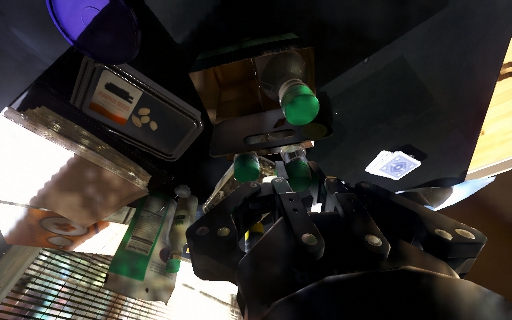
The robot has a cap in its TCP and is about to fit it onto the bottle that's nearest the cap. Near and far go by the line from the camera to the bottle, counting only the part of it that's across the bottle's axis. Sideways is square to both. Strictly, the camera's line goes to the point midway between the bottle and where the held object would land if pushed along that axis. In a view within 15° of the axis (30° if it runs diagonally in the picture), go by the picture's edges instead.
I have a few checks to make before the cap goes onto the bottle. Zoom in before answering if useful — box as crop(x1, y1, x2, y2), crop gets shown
crop(250, 120, 350, 220)
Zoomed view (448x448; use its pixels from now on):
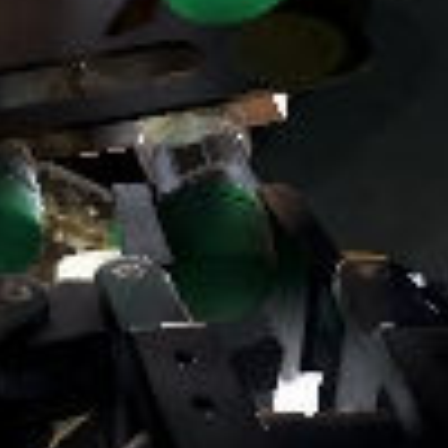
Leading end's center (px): (203, 219)
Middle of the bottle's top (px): (211, 197)
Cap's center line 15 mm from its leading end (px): (212, 280)
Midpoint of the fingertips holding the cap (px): (198, 228)
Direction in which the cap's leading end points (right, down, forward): [0.02, -0.76, 0.65]
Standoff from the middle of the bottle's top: 6 mm
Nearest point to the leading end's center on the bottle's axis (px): (217, 216)
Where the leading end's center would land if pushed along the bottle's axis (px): (196, 200)
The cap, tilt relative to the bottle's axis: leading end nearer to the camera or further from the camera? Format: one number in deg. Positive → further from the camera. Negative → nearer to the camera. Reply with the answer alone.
-4
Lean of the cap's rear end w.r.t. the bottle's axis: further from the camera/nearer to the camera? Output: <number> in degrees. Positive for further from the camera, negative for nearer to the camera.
4
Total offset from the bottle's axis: 3 mm
